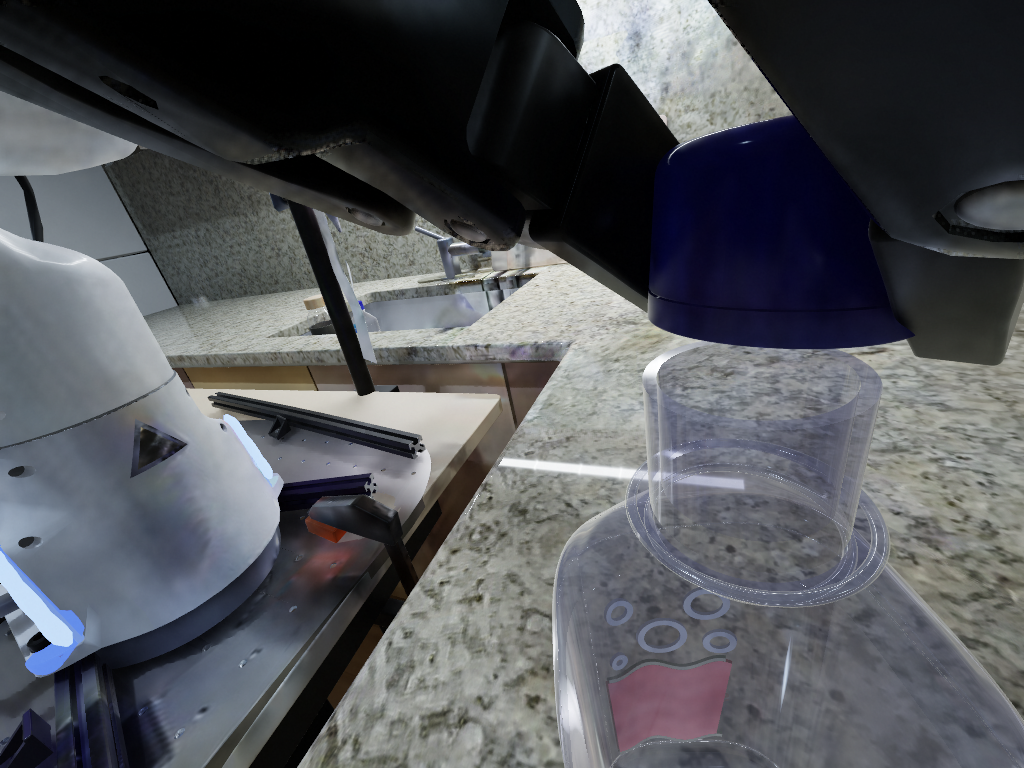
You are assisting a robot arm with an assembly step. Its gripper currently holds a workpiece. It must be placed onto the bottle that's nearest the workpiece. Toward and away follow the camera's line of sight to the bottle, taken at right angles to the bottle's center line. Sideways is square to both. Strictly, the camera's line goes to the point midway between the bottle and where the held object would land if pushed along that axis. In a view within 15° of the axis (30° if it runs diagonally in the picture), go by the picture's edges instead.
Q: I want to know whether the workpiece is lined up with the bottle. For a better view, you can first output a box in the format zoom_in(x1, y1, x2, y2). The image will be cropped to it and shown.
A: zoom_in(564, 80, 1024, 540)
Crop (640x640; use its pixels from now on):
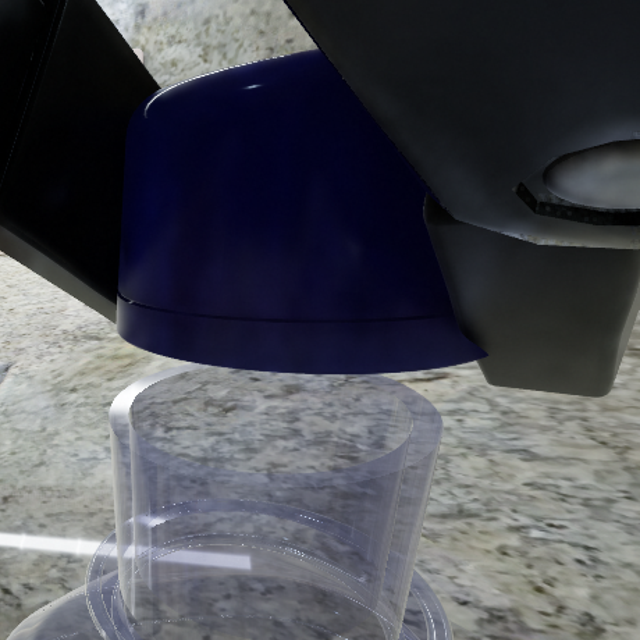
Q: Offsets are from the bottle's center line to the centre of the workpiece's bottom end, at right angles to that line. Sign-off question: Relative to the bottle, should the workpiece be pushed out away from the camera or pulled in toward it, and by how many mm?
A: In toward the camera, 10.0 mm
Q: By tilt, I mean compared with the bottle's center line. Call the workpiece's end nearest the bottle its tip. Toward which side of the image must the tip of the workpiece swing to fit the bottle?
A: Right
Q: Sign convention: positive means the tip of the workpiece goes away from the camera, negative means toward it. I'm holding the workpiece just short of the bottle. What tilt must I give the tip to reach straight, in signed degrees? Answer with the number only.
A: 7
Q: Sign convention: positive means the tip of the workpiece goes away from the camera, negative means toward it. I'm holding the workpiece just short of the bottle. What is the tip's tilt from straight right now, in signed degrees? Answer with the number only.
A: -7
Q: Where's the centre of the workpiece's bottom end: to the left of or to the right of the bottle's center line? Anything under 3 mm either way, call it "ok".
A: ok
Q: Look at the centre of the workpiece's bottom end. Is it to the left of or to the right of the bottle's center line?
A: Right
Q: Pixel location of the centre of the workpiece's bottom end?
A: (283, 329)
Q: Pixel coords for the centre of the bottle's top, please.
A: (256, 409)
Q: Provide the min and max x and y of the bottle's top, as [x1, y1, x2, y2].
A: [108, 356, 444, 488]
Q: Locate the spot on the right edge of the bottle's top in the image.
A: (443, 416)
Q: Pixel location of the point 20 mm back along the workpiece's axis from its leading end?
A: (316, 97)
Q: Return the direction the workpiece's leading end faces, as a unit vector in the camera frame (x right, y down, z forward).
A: [0.08, 0.93, 0.36]
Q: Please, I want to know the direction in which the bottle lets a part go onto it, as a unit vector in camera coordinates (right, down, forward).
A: [0.19, 0.89, 0.42]
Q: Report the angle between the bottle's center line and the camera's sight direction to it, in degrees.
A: 64°
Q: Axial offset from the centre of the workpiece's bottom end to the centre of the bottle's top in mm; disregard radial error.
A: 4.0 mm
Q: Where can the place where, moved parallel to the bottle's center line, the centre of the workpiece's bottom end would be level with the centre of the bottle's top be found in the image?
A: (280, 366)
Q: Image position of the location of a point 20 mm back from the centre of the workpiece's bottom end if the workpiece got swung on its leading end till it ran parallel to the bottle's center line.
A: (300, 99)
